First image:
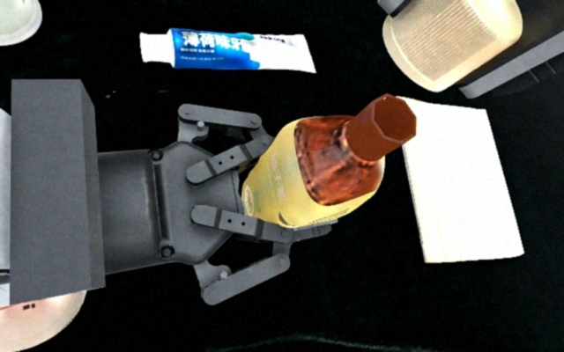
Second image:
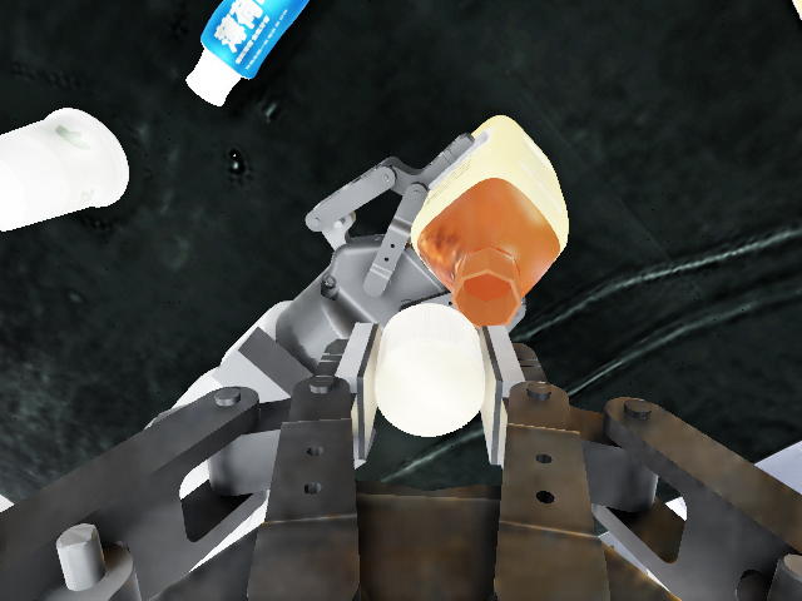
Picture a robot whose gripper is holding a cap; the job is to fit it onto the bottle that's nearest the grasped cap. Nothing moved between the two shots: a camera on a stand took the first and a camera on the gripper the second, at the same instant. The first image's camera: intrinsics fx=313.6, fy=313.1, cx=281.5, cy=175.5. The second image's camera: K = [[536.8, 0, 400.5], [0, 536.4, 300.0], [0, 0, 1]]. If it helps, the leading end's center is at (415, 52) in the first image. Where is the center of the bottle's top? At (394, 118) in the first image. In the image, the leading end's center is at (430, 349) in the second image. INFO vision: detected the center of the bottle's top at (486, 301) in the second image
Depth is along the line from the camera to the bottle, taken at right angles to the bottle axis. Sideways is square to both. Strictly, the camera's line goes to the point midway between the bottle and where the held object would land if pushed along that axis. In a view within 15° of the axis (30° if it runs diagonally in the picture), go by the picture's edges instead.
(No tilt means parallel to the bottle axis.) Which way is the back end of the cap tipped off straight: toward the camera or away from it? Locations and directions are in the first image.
The back end is tipped away from the camera.
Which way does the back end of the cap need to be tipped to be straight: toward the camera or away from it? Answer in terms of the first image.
The back end needs to be tipped toward the camera.
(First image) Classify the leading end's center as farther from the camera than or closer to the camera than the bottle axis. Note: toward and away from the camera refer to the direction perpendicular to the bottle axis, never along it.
closer
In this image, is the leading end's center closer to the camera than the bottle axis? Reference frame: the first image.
yes
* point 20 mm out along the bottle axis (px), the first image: (428, 94)
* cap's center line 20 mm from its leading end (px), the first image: (472, 8)
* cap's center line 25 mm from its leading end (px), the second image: (430, 391)
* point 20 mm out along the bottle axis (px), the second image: (484, 329)
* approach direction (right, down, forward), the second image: [0.17, -0.45, 0.88]
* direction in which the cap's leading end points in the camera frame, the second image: [0.06, -0.36, 0.93]
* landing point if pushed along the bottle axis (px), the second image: (441, 303)
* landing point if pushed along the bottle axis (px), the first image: (365, 99)
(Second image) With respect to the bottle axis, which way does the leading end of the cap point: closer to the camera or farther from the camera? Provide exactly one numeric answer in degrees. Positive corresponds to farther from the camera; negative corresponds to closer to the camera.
6
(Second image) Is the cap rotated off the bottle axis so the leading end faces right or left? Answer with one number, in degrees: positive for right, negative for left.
-6
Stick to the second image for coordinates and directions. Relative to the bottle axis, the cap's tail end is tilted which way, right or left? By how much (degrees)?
right, 6 degrees
